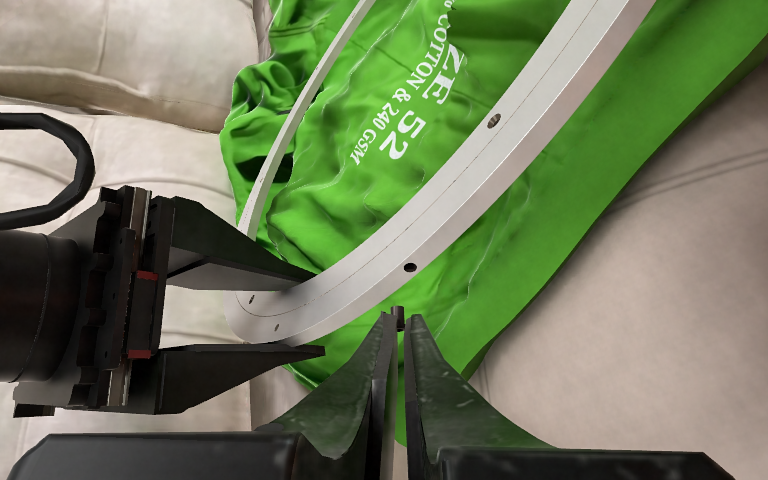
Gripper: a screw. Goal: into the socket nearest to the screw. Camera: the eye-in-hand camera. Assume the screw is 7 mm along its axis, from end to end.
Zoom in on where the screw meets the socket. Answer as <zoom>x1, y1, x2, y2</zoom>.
<zoom>350, 260, 450, 360</zoom>
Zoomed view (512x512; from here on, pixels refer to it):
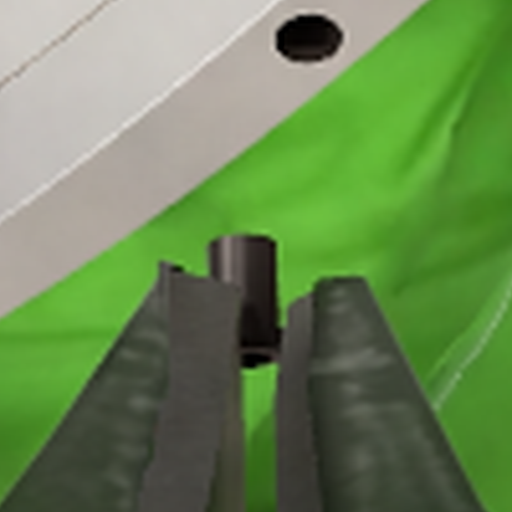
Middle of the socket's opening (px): [308, 39]
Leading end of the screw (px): [241, 245]
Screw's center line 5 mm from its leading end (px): [245, 325]
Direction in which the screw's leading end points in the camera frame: [-0.03, -0.89, 0.46]
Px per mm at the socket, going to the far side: 11.0
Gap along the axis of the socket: 17.4 mm
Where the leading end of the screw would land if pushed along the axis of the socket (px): [233, 41]
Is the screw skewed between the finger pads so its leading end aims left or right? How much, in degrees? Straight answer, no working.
2.9° left
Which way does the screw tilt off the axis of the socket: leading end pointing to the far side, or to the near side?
Near side
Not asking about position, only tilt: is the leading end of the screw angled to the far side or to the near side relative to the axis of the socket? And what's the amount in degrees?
21.6° to the near side
